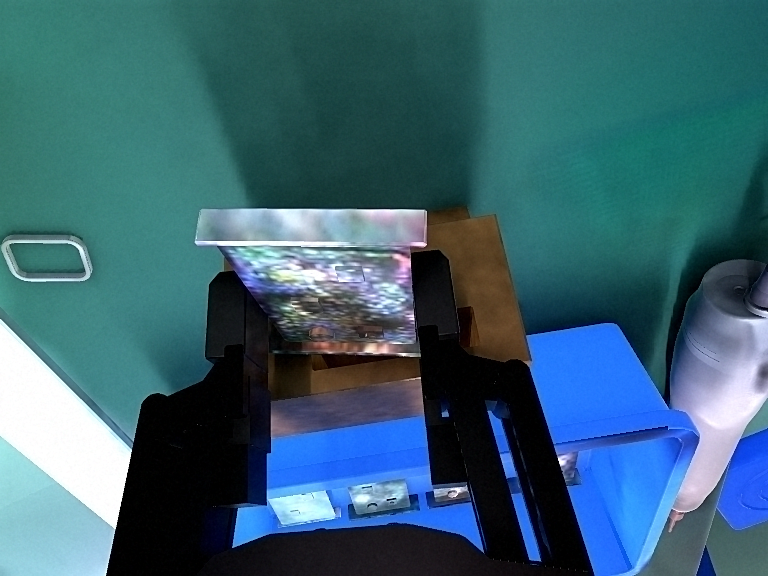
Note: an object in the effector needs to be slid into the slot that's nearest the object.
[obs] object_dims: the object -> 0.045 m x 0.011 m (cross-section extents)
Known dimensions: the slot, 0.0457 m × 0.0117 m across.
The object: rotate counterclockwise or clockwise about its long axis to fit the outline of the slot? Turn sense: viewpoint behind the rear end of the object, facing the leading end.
counterclockwise
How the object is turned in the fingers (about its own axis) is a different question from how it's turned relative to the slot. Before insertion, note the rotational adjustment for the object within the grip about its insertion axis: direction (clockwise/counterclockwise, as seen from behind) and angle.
Counterclockwise, 7°
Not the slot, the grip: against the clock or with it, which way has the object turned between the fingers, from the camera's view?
with
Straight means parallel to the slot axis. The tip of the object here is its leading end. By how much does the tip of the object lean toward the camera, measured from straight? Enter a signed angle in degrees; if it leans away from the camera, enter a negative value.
-4°
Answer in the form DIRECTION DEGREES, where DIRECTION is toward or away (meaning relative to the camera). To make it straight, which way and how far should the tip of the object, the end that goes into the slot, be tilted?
toward 4
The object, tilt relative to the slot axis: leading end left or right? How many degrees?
0°
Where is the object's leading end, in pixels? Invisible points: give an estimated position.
x=351, y=335
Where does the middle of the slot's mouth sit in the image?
x=393, y=338
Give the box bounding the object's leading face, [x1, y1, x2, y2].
[266, 315, 436, 357]
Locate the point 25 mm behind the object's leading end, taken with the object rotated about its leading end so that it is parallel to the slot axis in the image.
x=336, y=296
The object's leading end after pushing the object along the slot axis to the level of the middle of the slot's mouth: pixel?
x=354, y=342
